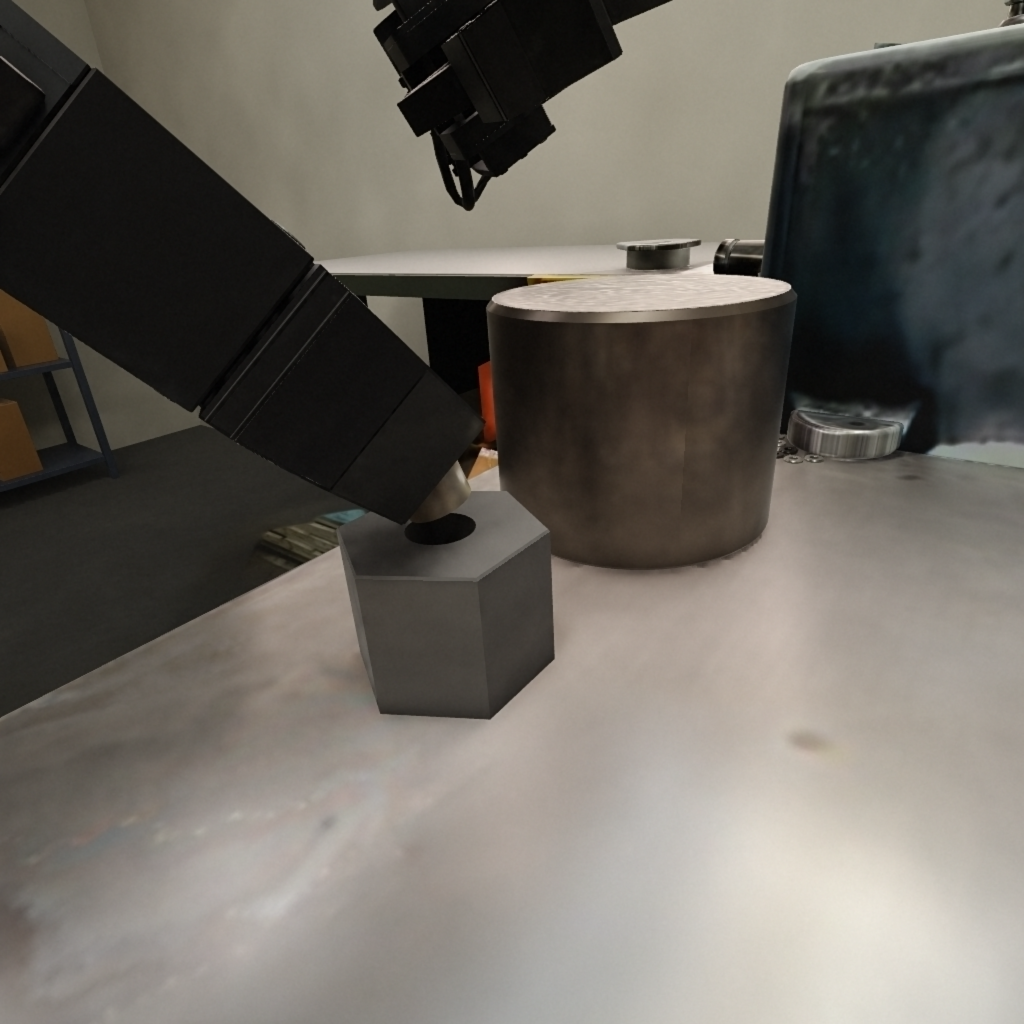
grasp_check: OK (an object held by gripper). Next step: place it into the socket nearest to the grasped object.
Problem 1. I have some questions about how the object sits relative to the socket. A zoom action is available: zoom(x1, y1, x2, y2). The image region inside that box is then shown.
zoom(370, 450, 520, 600)
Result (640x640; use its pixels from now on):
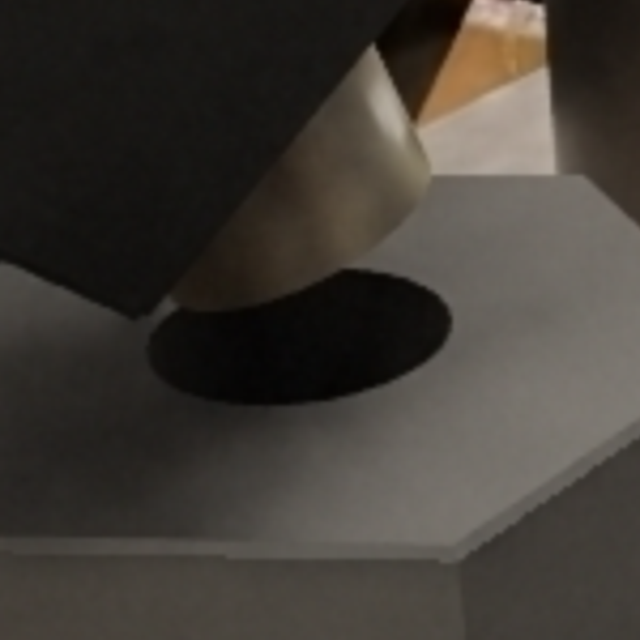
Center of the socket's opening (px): (300, 333)
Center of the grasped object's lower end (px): (296, 222)
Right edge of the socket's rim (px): (451, 315)
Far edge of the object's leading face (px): (287, 163)
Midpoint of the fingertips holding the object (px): (235, 39)
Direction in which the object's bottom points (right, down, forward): [0.37, 0.81, 0.46]
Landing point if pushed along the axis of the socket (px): (308, 331)
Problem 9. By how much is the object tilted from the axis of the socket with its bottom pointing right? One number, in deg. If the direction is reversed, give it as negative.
19.0
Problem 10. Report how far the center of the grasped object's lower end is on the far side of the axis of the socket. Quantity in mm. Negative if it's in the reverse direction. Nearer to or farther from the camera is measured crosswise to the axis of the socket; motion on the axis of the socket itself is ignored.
0.1
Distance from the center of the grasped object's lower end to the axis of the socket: 0.5 mm
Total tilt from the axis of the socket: 19.0°
